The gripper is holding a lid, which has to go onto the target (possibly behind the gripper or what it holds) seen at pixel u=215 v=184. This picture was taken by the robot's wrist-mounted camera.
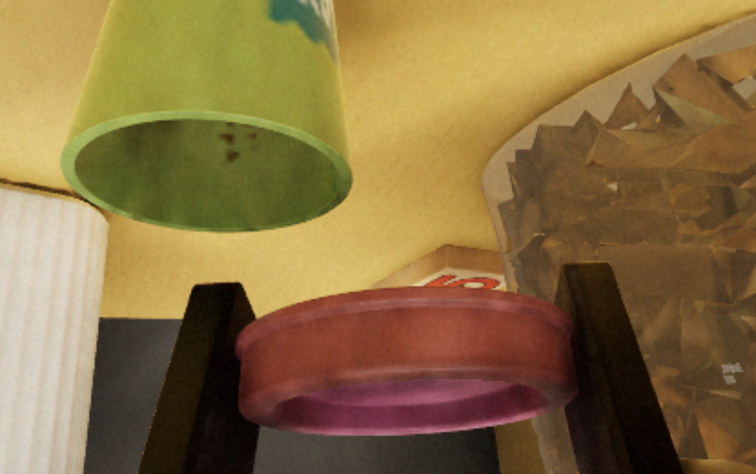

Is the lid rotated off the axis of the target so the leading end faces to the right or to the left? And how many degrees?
1° right
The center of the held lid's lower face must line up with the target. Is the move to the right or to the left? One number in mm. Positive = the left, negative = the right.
30
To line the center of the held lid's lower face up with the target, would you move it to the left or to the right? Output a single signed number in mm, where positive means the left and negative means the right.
30
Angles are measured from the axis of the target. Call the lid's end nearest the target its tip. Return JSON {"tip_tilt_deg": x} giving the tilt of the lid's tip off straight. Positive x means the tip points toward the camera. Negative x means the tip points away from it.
{"tip_tilt_deg": -5}
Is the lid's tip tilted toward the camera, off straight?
No.
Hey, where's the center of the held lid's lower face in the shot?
(405, 343)
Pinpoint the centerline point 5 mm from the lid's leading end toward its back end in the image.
(407, 378)
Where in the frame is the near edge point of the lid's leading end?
(436, 284)
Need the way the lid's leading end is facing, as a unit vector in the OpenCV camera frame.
[-0.05, -0.85, 0.52]
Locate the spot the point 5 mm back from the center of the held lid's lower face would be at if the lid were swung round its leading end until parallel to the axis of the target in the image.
(408, 378)
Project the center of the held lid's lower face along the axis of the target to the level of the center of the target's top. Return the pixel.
(395, 182)
